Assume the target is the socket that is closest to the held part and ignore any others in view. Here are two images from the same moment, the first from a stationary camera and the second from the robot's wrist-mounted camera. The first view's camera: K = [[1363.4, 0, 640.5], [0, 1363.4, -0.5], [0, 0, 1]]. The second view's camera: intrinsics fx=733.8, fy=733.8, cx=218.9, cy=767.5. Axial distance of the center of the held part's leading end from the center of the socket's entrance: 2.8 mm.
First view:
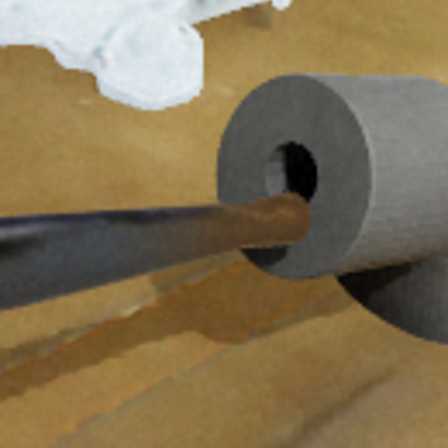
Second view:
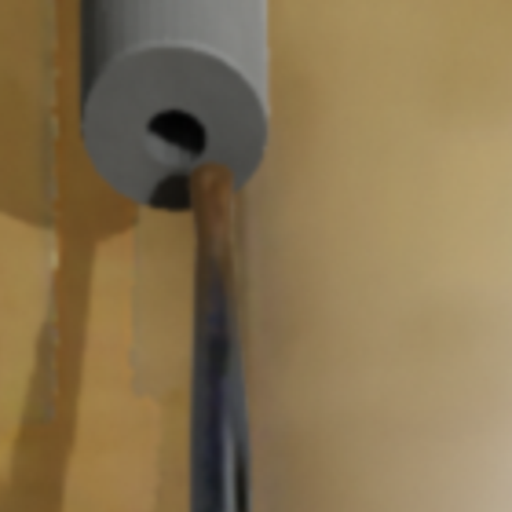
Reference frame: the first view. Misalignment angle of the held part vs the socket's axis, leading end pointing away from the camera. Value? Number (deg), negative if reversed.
-1
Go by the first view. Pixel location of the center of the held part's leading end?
[290, 217]
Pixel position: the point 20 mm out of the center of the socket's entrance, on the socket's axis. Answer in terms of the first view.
[133, 188]
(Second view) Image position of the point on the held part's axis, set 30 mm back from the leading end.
[215, 442]
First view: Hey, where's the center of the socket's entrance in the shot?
[290, 176]
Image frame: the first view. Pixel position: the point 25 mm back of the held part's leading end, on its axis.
[77, 249]
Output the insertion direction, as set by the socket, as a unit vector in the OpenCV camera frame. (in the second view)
[-0.01, -1.00, 0.03]
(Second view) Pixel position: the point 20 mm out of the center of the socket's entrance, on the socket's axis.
[177, 315]
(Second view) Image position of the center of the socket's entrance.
[175, 139]
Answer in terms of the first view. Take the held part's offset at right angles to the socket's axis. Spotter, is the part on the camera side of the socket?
Yes
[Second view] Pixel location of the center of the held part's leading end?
[211, 180]
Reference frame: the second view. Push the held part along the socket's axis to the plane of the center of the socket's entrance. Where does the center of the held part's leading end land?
[211, 156]
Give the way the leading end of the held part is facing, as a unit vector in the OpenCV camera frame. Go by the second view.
[-0.01, -1.00, 0.01]
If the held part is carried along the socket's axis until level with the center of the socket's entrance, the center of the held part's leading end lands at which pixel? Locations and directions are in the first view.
[310, 215]
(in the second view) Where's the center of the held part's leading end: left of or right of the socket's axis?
right
